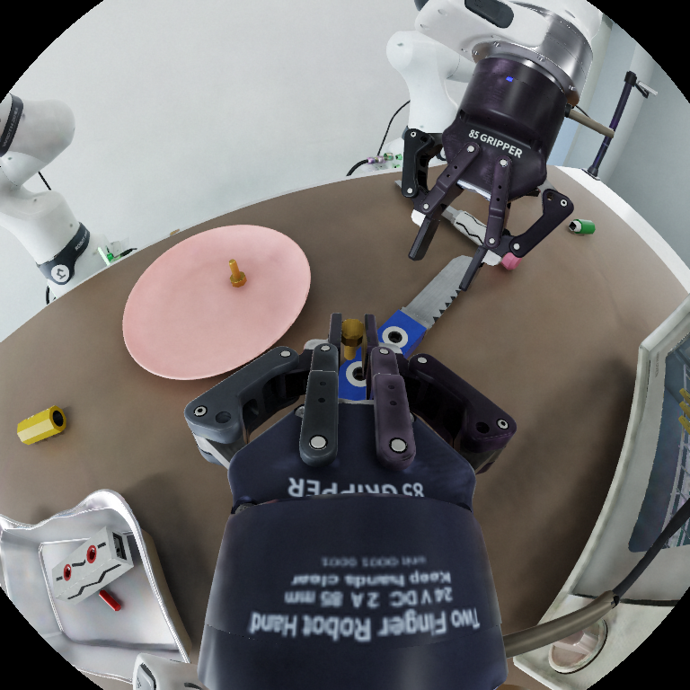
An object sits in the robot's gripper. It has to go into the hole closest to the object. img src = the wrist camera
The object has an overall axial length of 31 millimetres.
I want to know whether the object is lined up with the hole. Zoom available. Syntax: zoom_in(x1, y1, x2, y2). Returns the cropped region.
zoom_in(280, 290, 380, 390)
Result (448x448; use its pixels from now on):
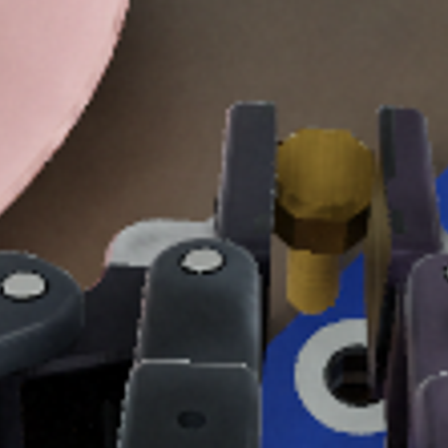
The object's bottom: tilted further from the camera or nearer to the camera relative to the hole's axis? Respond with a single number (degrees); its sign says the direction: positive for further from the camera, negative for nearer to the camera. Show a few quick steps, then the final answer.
If it were straight, the object would be seen about 30° from end-on
It's seen about 35° from end-on
Its tail end leans 35 - 30 = 5° further from the camera, so its bottom points nearer to the camera
=> -5
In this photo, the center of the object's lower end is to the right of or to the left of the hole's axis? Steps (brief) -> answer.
Bottom at (311, 298), hole at (358, 375)
Gap along the axis ≈ 19.4 mm
Pushed straight in, it lands at (307, 356)
Its miss has a component of 52.6 px to the left
Scale that way ≈ 6.08 px/mm
Offset = 52.6 / 6.08 = 8.7 mm
=> Left
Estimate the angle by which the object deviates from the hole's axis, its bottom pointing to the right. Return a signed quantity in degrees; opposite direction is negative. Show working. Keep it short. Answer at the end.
Bottom at (311, 298)
30 mm back along its center line: (323, 169)
If it were straight, that would be at (319, 185)
The difference has a component of 2.0 px to the right
At about 7.51 px/mm, that's 2.0 / 7.51 = 0.3 mm
Its tail end leans asin(0.3 / 30) = 1° that way, so its bottom points to the left
=> -1
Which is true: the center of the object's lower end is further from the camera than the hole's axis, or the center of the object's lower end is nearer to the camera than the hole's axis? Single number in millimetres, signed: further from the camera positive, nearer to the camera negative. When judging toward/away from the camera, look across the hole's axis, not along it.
2.4
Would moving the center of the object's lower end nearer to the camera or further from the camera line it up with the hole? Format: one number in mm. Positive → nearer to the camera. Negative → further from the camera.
2.4
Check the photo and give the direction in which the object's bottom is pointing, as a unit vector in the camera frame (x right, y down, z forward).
[-0.04, 0.61, 0.79]
